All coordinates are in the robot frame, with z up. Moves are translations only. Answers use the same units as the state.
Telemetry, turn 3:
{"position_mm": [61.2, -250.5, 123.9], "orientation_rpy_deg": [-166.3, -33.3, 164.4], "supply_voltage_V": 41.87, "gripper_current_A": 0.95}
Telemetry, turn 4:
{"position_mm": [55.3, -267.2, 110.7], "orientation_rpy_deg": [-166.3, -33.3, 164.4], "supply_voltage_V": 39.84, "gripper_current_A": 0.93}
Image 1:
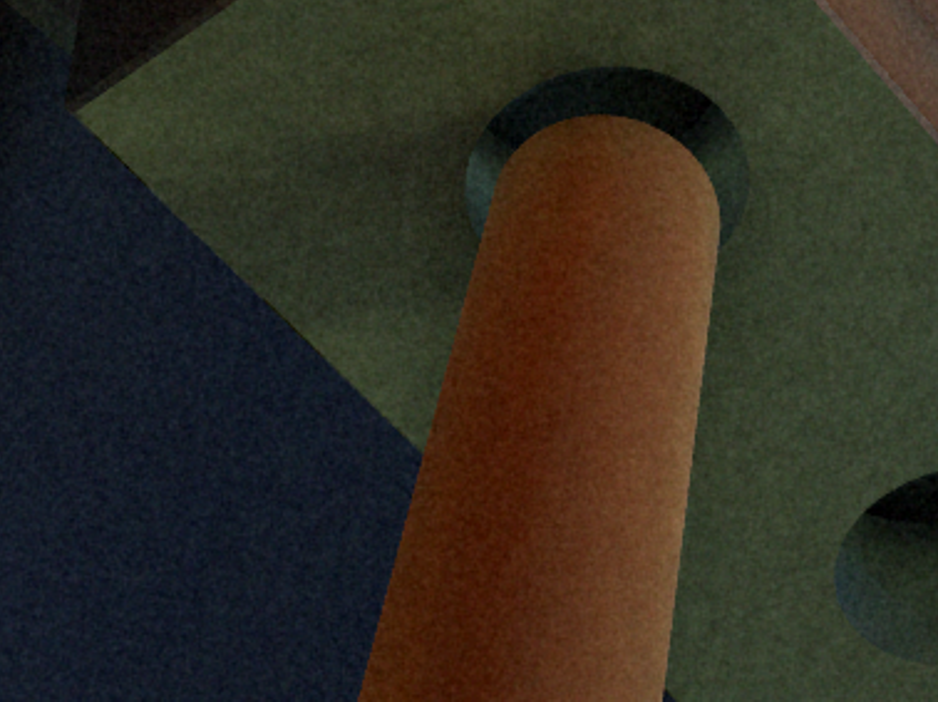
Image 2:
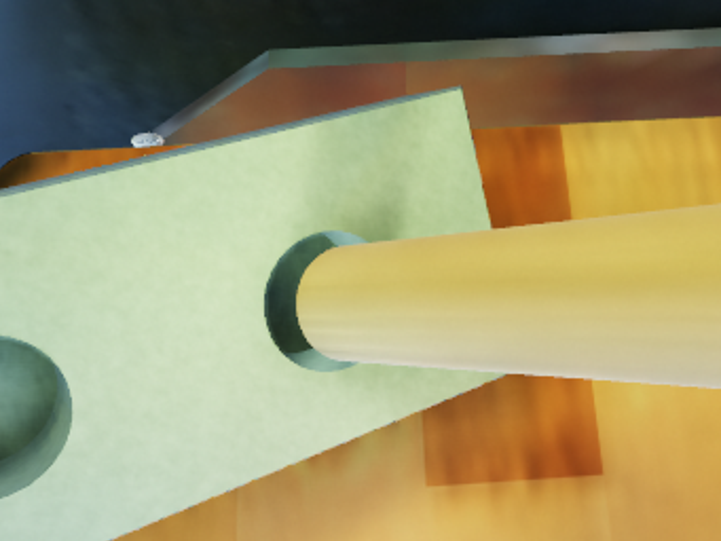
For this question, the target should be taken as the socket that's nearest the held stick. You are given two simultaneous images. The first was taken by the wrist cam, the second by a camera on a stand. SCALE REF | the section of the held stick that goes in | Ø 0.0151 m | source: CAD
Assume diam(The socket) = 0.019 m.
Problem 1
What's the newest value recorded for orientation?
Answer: [-166.3, -33.3, 164.4]
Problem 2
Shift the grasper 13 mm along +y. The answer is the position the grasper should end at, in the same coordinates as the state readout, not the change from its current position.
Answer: [55.3, -254.2, 110.7]
